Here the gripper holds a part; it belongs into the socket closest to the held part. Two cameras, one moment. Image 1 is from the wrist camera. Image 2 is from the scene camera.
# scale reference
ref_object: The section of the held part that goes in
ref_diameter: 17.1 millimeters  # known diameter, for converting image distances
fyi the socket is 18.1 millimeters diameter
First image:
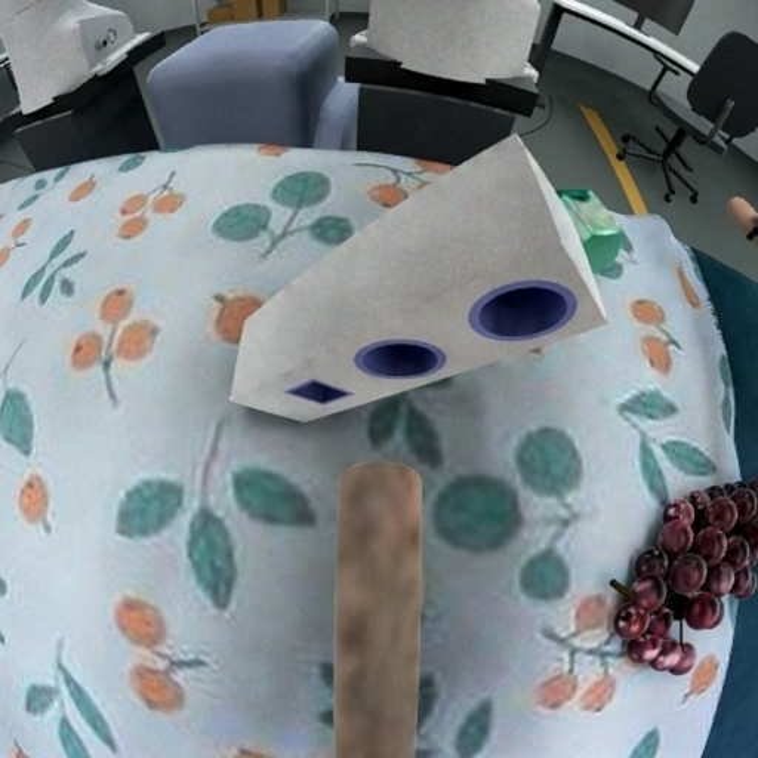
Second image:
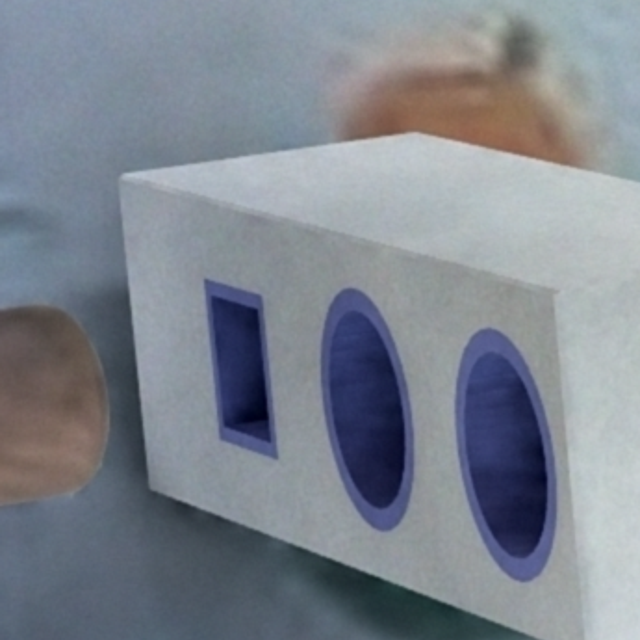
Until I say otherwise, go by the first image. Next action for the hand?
Shift the part 4.2 mm right and 3.3 mm farther from the camera. Then slide it straight in.
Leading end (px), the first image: (380, 462)
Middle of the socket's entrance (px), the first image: (400, 361)
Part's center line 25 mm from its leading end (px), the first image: (378, 581)
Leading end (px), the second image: (97, 392)
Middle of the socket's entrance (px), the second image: (366, 409)
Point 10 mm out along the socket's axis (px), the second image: (263, 426)
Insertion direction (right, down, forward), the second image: [0.89, -0.15, 0.43]
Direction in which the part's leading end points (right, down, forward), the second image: [0.89, -0.14, 0.43]
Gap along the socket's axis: 24.9 mm
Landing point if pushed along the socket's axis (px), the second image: (357, 351)
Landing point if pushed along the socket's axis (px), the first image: (382, 355)
